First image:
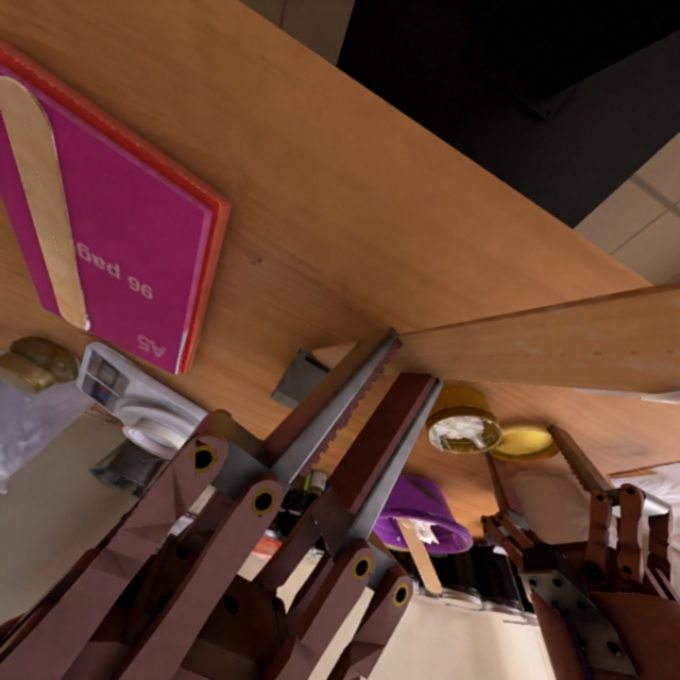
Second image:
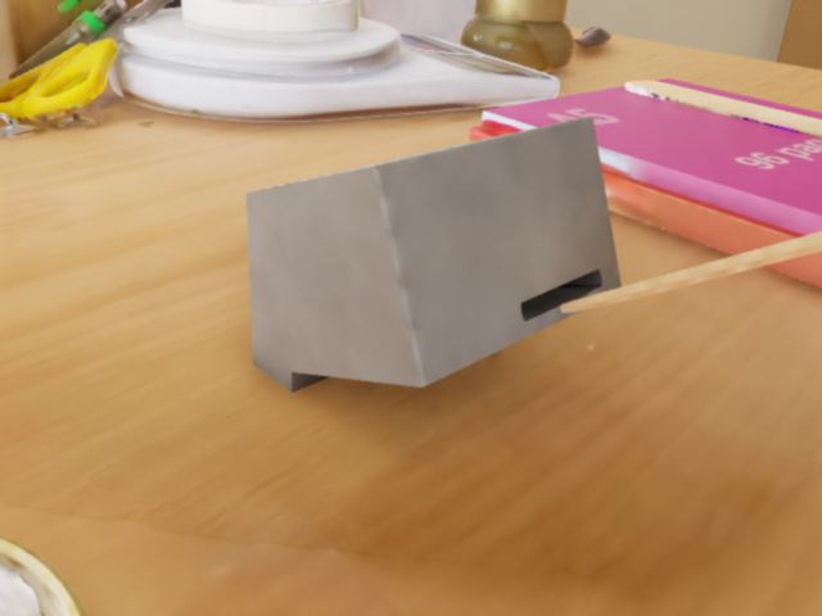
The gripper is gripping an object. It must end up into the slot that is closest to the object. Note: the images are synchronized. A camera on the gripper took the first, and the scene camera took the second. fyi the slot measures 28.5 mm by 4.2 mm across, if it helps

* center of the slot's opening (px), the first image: (319,365)
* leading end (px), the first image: (319,360)
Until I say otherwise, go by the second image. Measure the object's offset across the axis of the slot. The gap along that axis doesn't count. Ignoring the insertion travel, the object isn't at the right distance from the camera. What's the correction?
Bring it closer to the camera.
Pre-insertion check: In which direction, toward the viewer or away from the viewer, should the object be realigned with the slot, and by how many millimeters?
Toward the viewer, 2.7 mm
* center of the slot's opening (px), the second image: (563,294)
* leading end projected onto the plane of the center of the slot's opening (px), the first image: (318,361)
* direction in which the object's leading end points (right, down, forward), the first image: [-0.42, 0.09, 0.90]
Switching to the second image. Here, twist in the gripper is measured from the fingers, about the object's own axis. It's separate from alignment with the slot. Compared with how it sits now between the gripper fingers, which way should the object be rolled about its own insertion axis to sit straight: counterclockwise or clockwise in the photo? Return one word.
clockwise
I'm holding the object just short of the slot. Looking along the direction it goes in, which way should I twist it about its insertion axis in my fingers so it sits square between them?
Clockwise
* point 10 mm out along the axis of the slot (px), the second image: (601,293)
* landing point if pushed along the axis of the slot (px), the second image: (571,305)
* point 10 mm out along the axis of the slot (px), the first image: (322,362)
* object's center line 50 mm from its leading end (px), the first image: (344,360)
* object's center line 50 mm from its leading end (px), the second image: (781,251)
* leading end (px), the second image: (582,305)
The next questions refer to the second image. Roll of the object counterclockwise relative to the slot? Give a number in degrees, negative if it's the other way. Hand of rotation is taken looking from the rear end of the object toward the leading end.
-9
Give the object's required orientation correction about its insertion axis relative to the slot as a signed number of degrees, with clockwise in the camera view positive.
-9°
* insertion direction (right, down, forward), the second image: [-0.65, 0.00, 0.76]
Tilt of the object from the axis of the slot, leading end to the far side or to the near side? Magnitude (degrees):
far side, 12°
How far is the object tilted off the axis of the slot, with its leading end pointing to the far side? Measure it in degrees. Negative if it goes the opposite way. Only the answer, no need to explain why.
12
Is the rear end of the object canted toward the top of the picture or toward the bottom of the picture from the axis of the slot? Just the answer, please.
up
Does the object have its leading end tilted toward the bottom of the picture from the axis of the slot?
yes
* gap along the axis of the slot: 3.0 mm
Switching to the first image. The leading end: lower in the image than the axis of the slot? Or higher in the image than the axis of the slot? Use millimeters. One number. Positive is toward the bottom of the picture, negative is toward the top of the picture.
-3.7
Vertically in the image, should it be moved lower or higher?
Lower
